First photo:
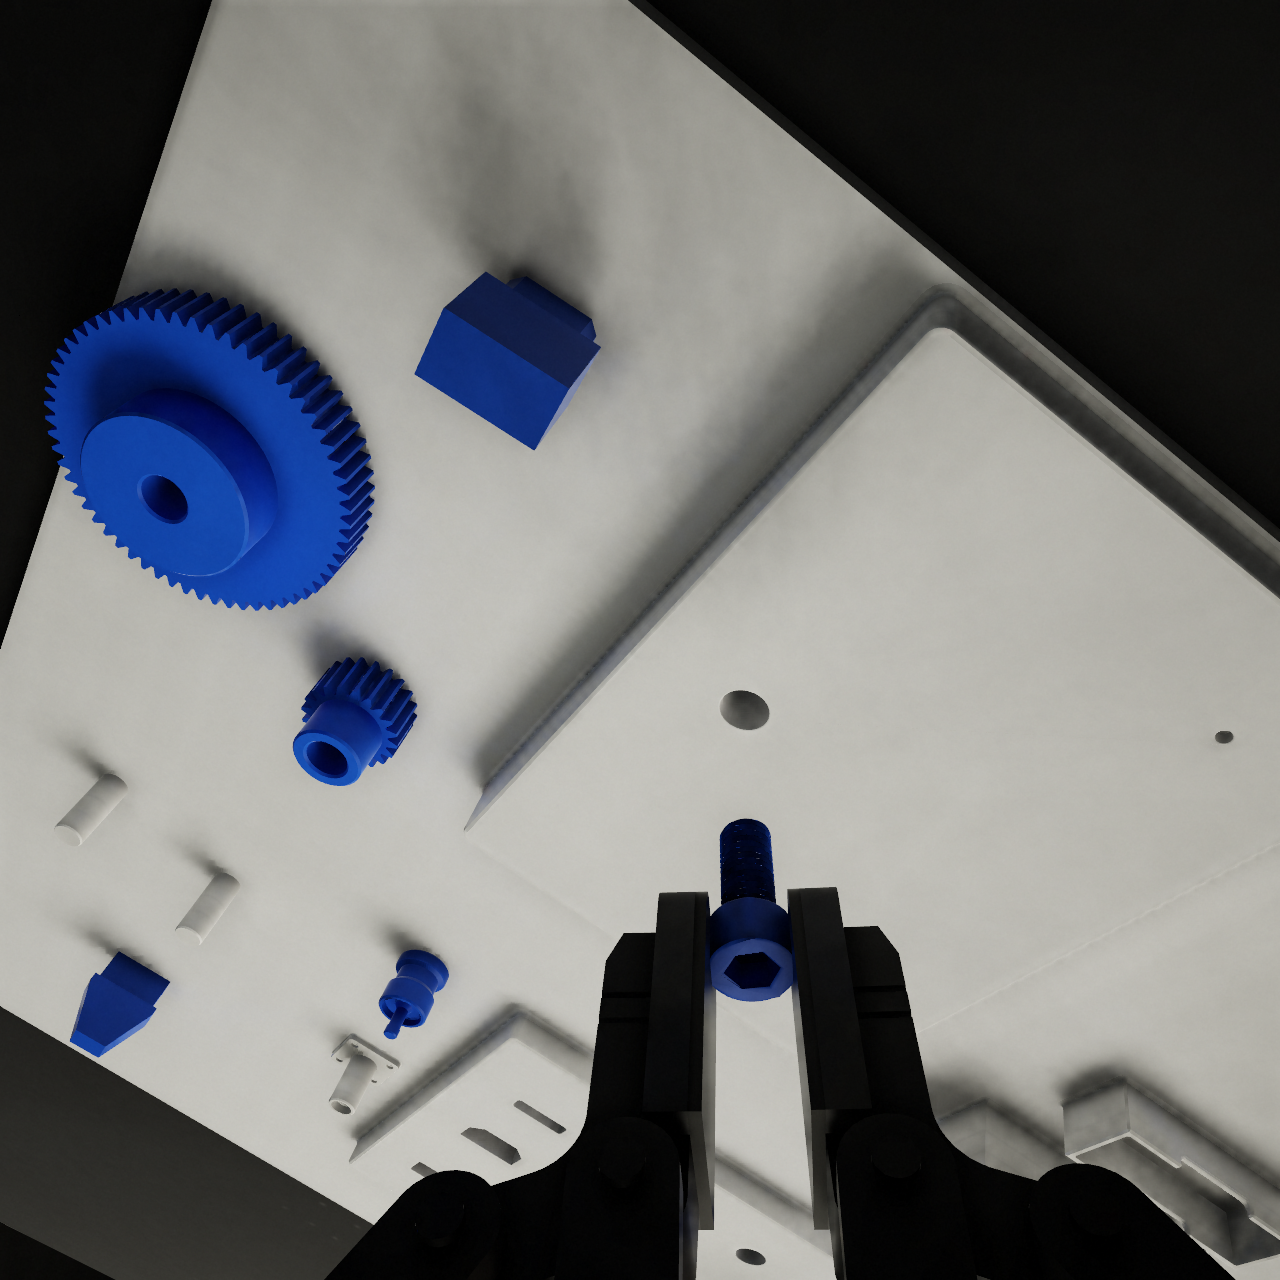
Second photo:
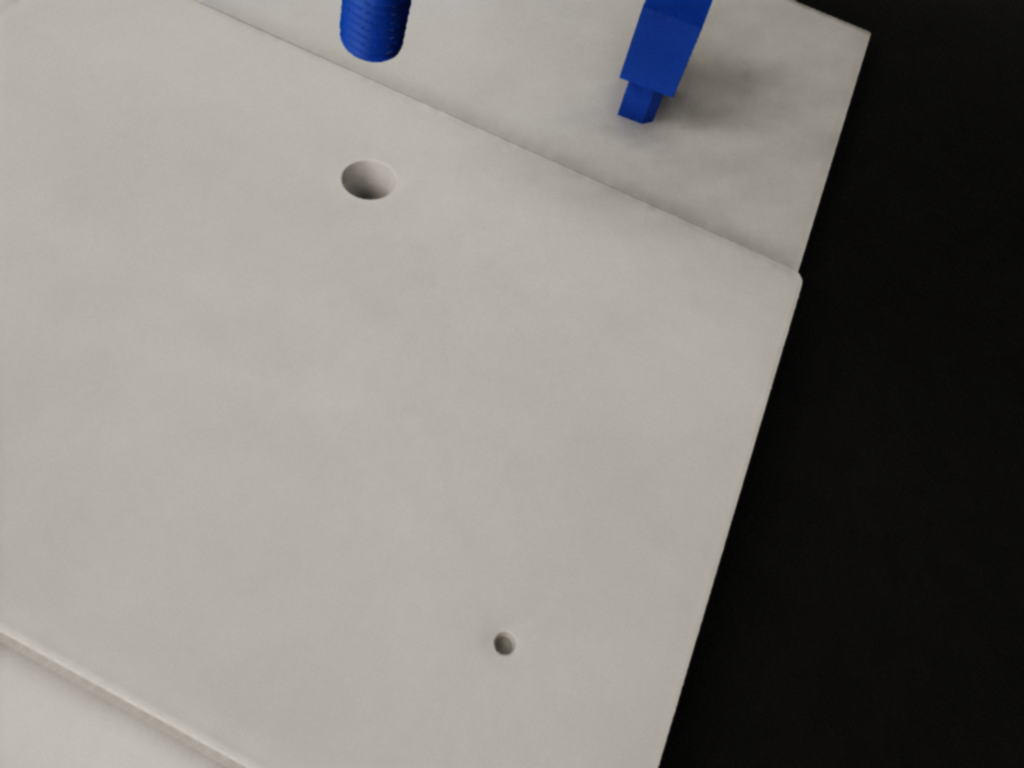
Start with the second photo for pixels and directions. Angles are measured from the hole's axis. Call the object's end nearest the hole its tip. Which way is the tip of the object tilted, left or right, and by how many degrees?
Left, 7 degrees
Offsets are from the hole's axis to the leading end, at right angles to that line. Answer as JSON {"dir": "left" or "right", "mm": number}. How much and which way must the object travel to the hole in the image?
{"dir": "left", "mm": 1}
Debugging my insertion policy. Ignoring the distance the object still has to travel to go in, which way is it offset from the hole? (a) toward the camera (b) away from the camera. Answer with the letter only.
a
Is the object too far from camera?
No
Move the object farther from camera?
Yes
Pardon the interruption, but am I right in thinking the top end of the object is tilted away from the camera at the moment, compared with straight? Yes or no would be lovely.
No
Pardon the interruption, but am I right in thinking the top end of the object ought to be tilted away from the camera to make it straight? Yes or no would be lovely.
Yes
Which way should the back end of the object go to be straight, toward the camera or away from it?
Away from the camera, by 12°.
